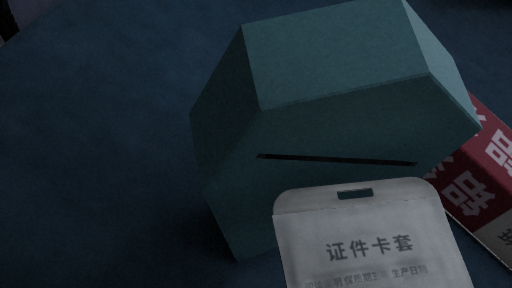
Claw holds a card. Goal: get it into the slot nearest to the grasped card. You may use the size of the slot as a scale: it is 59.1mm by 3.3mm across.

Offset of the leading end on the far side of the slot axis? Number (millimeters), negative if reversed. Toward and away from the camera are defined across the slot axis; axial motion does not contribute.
-2
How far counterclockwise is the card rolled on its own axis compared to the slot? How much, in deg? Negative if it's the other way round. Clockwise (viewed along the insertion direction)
+18
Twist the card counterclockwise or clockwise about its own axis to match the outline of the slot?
Clockwise
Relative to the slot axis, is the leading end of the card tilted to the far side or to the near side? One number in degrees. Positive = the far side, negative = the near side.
+1
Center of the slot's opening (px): (342, 160)
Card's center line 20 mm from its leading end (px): (366, 238)
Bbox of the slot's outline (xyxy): [264, 154, 411, 165]
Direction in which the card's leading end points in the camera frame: [-0.18, -0.85, 0.50]
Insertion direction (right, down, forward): [-0.18, -0.85, 0.49]
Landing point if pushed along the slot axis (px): (343, 157)
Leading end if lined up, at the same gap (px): (349, 185)
